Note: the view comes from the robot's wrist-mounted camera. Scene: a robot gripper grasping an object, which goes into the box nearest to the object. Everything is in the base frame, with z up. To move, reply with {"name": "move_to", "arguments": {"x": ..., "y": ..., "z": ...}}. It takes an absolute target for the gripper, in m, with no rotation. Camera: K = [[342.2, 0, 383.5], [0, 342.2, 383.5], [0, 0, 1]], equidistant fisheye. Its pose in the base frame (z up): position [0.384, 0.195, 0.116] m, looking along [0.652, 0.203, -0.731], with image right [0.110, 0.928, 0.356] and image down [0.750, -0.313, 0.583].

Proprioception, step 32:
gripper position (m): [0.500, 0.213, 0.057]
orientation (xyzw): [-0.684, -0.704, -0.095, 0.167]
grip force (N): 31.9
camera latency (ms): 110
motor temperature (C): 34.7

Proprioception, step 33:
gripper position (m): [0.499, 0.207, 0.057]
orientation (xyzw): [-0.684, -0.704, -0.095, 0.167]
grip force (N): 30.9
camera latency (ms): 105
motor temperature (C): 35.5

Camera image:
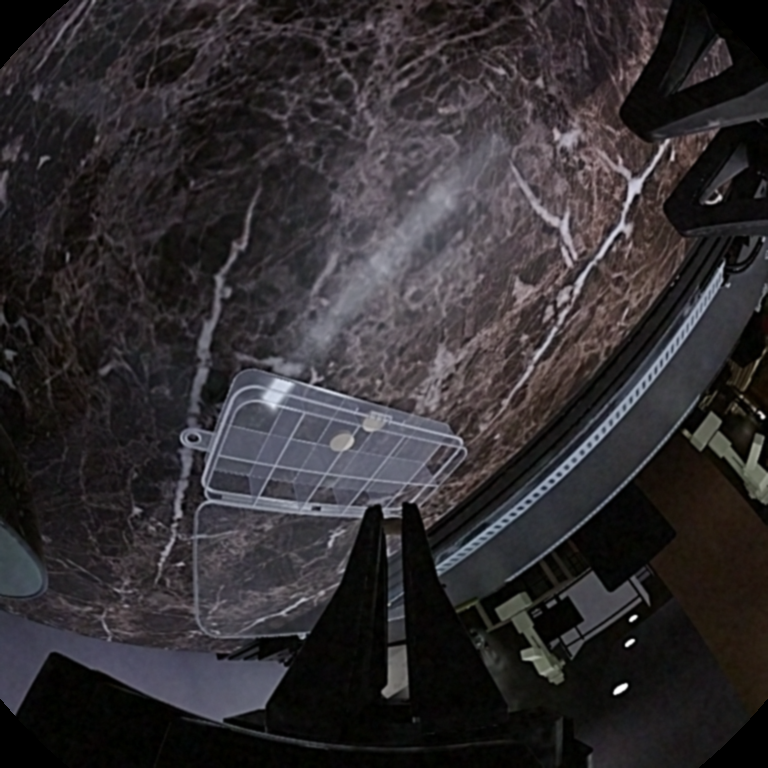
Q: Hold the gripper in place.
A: {"name": "move_to", "arguments": {"x": 0.499, "y": 0.207, "z": 0.057}}
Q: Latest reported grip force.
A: 30.9 N
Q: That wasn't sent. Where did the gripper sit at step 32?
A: [0.500, 0.213, 0.057]
